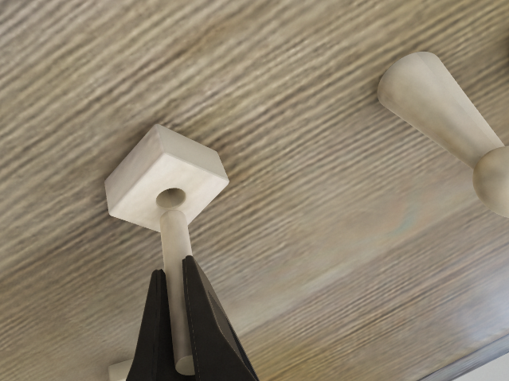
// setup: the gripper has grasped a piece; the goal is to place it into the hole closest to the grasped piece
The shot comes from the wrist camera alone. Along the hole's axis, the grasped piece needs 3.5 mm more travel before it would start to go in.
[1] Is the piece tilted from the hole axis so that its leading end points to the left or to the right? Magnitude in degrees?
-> 5 deg right
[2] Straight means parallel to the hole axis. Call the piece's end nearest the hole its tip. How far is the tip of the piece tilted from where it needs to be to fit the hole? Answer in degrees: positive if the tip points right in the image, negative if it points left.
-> +5°
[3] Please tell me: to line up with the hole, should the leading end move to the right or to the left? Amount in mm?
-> 1.2 mm right
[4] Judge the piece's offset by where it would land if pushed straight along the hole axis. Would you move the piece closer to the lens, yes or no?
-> Yes
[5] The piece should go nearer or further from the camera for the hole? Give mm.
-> Nearer, 5.1 mm.
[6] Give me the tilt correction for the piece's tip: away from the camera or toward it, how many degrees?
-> Toward the camera, 5°
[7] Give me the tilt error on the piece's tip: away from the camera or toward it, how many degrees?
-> Away from the camera, 5°
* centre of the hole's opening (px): [171, 199]
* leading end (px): [172, 218]
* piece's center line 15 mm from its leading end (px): [178, 255]
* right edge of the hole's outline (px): [185, 195]
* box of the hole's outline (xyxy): [156, 189, 185, 210]
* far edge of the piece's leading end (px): [175, 227]
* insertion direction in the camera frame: [-0.23, -0.57, 0.79]
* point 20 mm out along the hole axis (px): [185, 250]
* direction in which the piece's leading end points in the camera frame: [-0.13, -0.52, 0.84]
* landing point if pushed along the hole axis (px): [170, 210]
